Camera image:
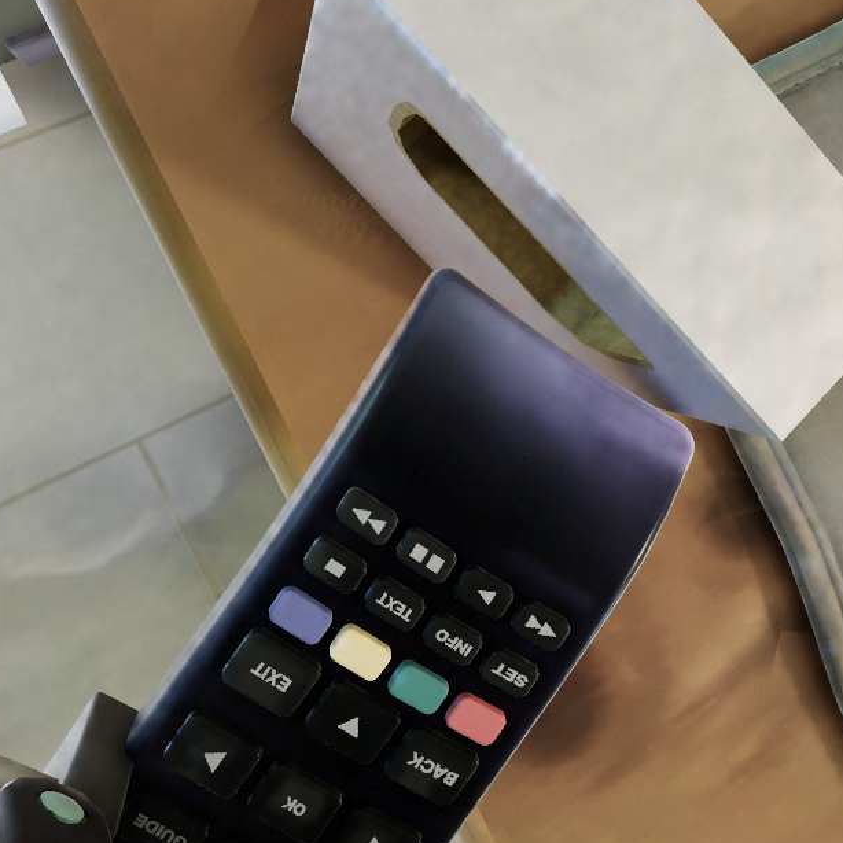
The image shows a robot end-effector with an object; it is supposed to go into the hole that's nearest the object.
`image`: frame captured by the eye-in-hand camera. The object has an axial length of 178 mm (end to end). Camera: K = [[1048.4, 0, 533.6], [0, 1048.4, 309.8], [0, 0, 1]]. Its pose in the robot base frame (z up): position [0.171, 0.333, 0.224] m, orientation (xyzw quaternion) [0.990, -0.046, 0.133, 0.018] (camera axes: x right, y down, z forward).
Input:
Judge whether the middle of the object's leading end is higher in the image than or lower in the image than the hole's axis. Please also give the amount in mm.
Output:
Lower, 16.3 mm

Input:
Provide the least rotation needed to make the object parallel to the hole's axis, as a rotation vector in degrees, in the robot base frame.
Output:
[-5, 6, -12]
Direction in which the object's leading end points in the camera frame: [0.57, -0.82, 0.00]
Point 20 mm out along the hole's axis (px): (407, 341)

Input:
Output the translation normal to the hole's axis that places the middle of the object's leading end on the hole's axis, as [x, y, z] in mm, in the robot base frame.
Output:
[-9.8, 12.2, -5.1]

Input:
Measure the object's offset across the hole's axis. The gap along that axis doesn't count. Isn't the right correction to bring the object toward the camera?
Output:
No

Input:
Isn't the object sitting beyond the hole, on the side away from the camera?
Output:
No

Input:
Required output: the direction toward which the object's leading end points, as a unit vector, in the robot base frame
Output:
[0.63, 0.77, 0.14]

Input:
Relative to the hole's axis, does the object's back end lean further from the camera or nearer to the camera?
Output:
Further
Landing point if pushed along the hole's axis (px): (592, 322)
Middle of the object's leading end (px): (570, 344)
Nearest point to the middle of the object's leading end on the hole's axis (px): (486, 264)
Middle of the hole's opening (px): (508, 242)

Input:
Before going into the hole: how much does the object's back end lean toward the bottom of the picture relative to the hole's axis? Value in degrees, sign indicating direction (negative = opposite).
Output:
10
